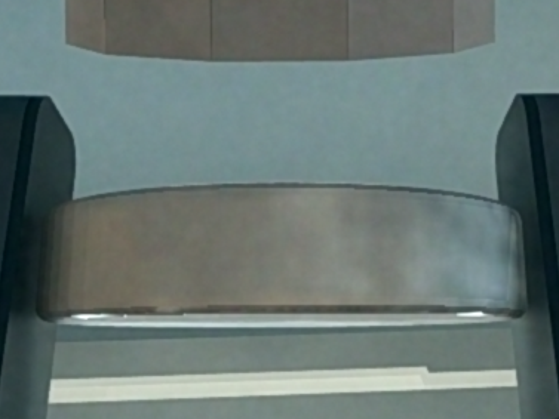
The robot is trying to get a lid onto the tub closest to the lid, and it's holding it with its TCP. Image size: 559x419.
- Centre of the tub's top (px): [281, 37]
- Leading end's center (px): [283, 216]
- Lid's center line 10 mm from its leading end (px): [283, 299]
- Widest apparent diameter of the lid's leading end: 476 px
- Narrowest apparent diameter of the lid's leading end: 62 px
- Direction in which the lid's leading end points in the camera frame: [-0.01, -0.95, 0.32]
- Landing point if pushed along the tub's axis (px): [283, 38]

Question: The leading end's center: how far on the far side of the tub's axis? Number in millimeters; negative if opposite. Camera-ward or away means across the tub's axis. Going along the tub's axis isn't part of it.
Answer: -1

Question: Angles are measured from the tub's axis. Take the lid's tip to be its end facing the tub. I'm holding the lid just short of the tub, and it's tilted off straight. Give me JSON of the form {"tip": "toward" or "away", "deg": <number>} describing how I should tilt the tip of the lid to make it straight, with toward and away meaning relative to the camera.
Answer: {"tip": "toward", "deg": 22}

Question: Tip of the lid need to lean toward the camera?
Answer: Yes
